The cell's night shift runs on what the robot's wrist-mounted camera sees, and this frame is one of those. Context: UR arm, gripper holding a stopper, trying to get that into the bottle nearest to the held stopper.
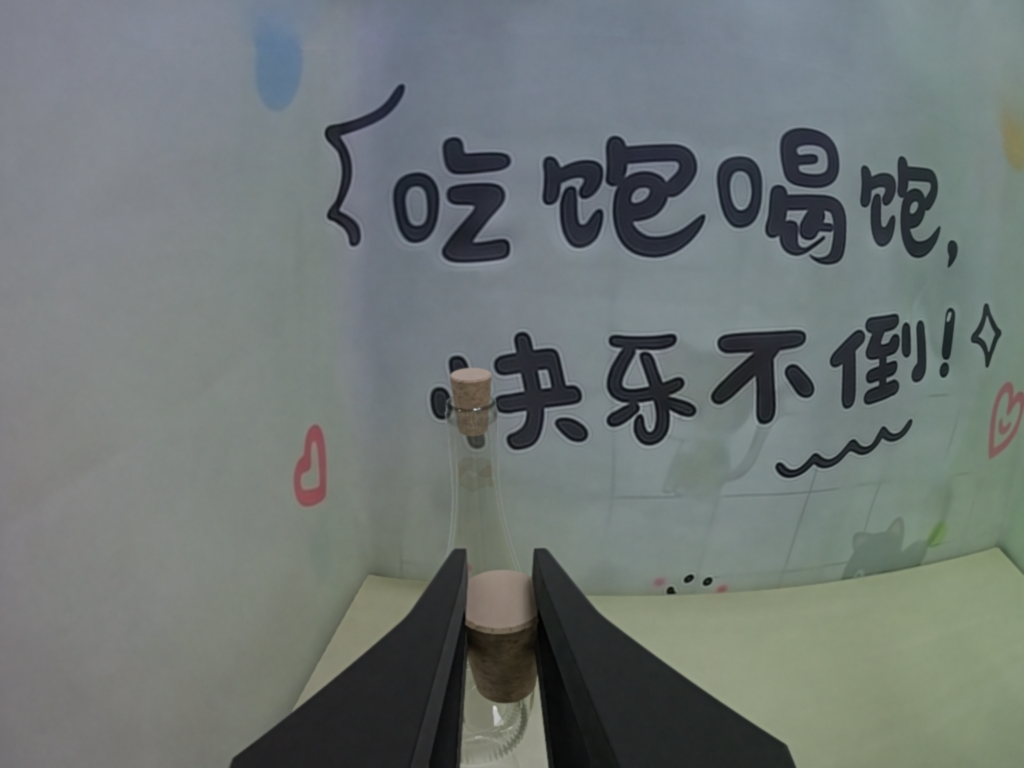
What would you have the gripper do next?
Swing the stopper's top 4.3° to the near side, pivoting on its lower end. Shift the stopper 10.4 mm left and 3.8 mm to the near side. Then guide it straight in.
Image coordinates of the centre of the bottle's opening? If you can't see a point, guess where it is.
(469, 698)
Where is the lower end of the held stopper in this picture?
(505, 682)
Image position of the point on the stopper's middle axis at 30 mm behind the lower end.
(501, 607)
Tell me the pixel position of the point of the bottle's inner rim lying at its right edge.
(509, 695)
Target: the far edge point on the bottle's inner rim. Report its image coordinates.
(467, 667)
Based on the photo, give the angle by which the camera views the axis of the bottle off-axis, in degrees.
31.7°
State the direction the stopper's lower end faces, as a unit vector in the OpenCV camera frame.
[0.03, 0.96, 0.26]
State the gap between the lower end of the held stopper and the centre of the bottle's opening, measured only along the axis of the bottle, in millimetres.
1.4 mm
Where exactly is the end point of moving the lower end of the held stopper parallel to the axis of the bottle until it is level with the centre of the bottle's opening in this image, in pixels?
(505, 684)
